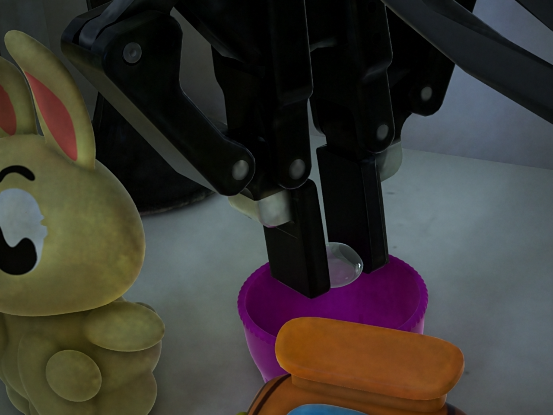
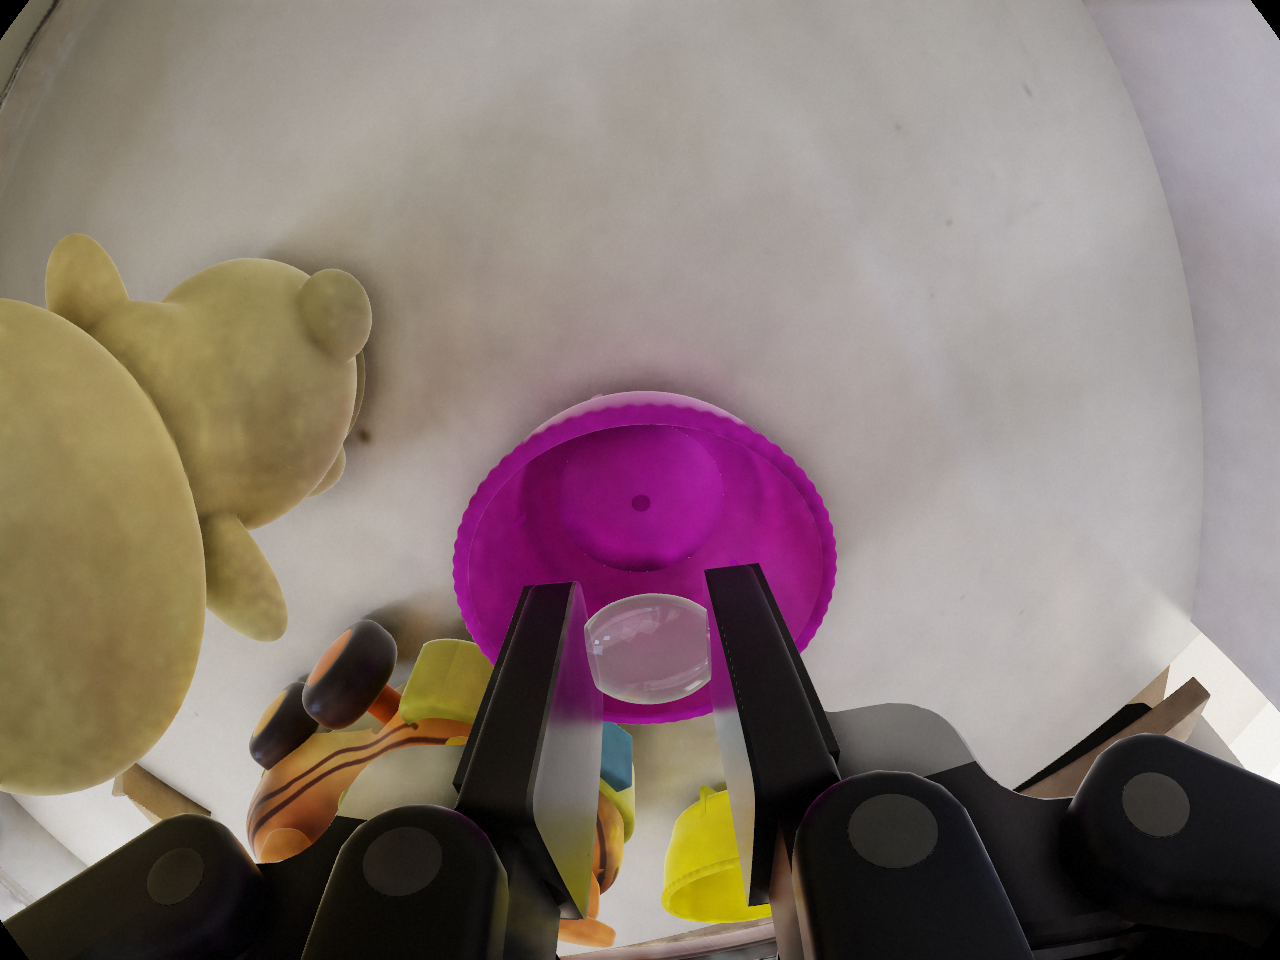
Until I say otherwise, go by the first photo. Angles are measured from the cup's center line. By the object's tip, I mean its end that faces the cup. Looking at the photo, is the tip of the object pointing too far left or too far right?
It's pointing too far left.
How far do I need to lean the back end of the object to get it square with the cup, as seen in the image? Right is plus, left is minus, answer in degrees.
-2°
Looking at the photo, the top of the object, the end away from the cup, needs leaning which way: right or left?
left
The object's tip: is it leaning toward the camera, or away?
away
